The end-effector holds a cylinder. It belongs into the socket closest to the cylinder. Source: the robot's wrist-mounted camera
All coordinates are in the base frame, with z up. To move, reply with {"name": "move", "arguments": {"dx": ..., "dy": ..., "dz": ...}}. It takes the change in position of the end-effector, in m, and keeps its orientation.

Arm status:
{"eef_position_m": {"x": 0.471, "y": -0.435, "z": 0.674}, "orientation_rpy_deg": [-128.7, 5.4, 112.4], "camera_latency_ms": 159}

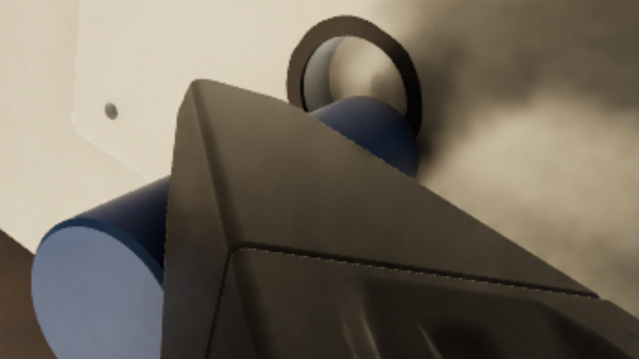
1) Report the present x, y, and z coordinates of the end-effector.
{"x": 0.471, "y": -0.435, "z": 0.674}
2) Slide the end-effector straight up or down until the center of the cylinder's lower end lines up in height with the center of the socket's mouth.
{"name": "move", "arguments": {"dx": 0.000, "dy": 0.000, "dz": -0.002}}
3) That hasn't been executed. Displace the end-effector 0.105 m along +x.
{"name": "move", "arguments": {"dx": 0.105, "dy": 0.000, "dz": 0.000}}
